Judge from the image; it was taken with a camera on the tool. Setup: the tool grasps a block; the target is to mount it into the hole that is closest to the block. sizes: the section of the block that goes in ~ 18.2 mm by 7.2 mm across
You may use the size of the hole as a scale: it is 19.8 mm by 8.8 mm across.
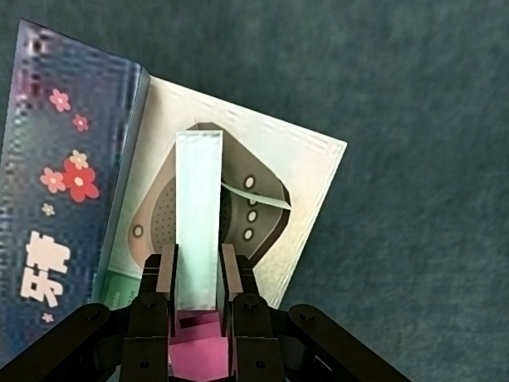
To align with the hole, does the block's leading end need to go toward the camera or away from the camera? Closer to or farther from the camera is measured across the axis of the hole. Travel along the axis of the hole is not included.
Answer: toward
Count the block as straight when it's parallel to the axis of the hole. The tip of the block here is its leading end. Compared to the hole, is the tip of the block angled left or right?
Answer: Left.
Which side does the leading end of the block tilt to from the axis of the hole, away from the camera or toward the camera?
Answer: away
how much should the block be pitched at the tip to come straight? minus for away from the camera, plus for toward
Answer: +2°
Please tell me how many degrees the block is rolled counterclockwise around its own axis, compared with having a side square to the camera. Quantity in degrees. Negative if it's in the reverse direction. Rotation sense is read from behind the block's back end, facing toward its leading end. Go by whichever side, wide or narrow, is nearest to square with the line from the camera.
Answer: -4
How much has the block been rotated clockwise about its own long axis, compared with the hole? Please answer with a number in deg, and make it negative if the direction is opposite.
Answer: 6
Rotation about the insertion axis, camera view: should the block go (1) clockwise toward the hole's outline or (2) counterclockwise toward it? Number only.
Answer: 2
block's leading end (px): [196, 307]
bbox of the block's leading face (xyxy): [176, 303, 215, 312]
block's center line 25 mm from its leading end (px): [197, 258]
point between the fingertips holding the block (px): [197, 269]
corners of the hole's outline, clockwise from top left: [179, 319], [219, 311], [220, 321], [178, 329]
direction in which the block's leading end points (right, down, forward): [-0.02, 0.94, 0.33]
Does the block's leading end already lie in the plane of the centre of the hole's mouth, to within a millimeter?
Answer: no
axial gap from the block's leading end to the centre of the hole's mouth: 5.9 mm
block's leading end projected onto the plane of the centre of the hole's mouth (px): [198, 318]
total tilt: 12°
